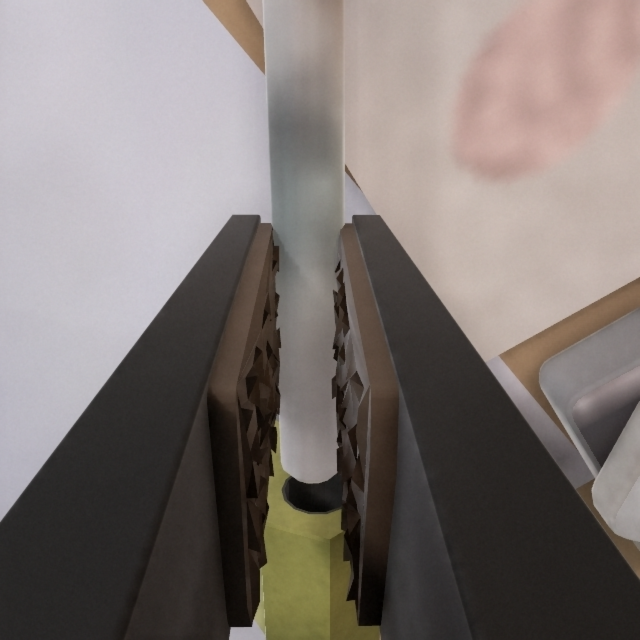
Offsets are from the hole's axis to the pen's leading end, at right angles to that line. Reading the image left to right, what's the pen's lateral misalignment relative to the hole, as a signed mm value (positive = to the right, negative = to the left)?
-0.8 mm
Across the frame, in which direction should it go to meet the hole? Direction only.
right
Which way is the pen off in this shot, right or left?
It's off to the left.
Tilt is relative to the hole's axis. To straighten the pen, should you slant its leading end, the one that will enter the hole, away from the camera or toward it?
away
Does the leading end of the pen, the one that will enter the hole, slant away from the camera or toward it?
toward
